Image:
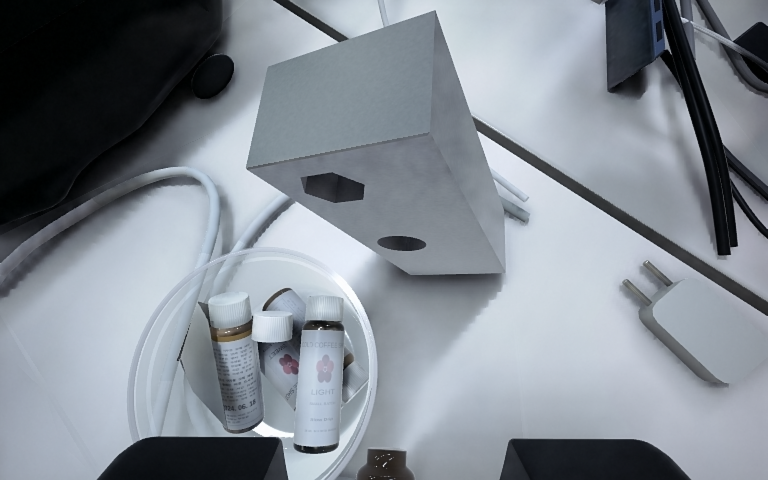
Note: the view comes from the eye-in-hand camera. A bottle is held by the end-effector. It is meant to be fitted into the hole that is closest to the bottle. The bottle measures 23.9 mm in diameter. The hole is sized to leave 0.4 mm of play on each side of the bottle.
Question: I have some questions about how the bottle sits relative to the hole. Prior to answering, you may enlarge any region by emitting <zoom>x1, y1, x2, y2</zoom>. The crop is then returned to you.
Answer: <zoom>150, 60, 570, 480</zoom>
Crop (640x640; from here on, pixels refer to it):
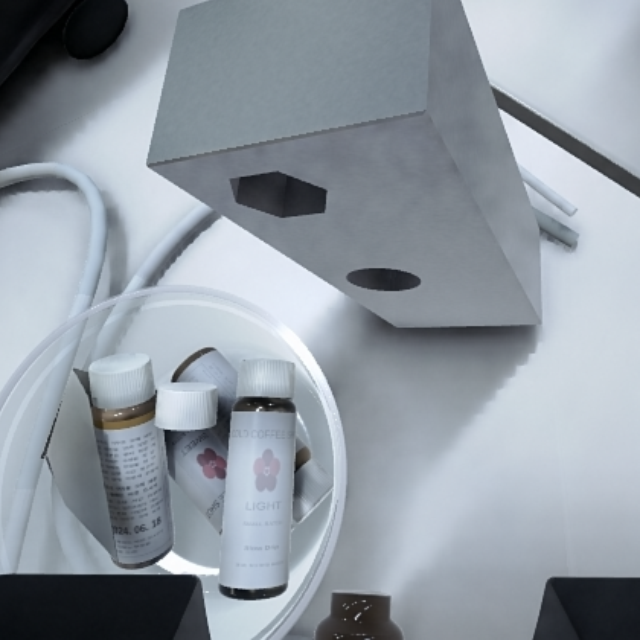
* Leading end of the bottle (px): (361, 593)
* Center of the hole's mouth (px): (383, 280)
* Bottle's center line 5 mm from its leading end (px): (360, 615)
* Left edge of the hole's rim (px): (346, 277)
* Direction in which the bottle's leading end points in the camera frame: [0.06, -0.92, 0.39]
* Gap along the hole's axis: 90 mm
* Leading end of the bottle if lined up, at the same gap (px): (363, 588)
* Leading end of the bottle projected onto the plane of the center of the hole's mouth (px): (382, 274)

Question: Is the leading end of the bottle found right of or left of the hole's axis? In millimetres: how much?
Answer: Left, 1 mm

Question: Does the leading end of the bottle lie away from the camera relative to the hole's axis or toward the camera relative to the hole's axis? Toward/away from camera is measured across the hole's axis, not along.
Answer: Toward

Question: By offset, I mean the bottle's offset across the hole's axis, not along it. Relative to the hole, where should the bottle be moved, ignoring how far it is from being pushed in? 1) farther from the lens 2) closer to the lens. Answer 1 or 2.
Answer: 1

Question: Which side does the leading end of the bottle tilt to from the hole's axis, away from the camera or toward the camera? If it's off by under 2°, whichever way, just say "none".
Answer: Away

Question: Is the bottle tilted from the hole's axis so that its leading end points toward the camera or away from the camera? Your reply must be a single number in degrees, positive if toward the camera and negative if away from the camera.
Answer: -5
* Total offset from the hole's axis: 6 mm
